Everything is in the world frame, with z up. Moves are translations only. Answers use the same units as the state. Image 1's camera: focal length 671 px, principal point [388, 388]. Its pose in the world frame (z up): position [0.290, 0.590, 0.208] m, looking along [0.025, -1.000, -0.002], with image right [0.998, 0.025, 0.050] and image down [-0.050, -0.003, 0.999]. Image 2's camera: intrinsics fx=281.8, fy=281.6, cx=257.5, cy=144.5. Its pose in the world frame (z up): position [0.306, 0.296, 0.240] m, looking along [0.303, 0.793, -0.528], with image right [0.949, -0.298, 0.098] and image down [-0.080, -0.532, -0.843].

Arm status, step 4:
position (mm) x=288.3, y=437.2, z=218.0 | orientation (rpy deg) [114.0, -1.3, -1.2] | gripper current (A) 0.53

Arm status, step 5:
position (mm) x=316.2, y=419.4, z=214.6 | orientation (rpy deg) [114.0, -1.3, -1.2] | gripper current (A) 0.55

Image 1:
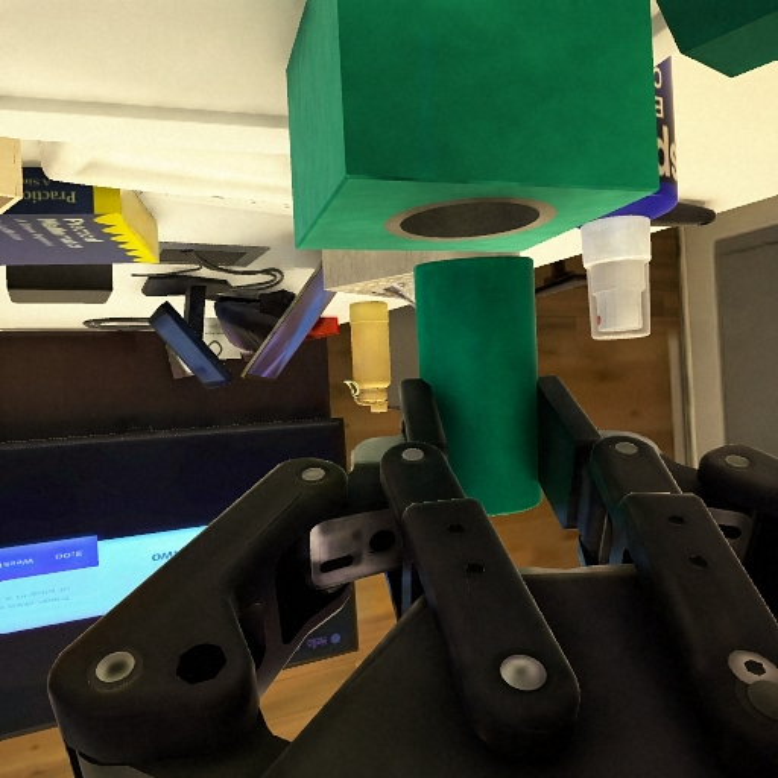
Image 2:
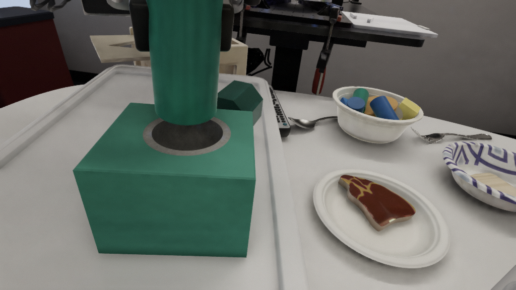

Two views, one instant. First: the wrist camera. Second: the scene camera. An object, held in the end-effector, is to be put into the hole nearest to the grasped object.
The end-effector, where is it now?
x=316.2, y=419.4, z=214.6

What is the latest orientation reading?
[114.0, -1.3, -1.2]
